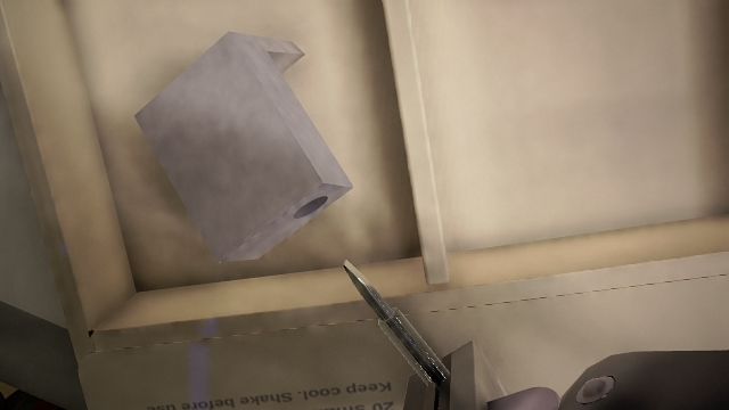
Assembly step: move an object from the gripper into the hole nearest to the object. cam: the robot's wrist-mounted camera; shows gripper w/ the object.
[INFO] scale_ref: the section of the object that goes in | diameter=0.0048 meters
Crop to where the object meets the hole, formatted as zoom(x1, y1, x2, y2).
zoom(230, 140, 500, 410)
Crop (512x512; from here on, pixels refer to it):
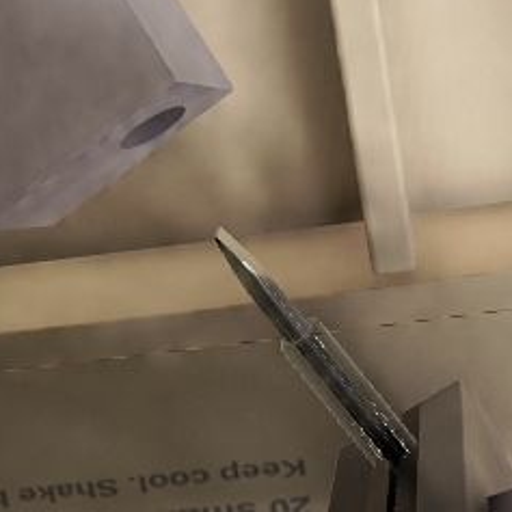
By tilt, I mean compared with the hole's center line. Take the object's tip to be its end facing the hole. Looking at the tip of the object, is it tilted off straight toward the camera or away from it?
Toward
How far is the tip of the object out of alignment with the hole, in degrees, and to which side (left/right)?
7.0 degrees, left
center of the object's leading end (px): (217, 232)
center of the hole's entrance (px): (153, 127)
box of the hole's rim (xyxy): [120, 106, 185, 148]
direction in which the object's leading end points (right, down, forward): [-0.60, -0.77, -0.22]
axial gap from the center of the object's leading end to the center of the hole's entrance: 12.0 mm
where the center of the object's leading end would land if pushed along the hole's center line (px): (152, 127)
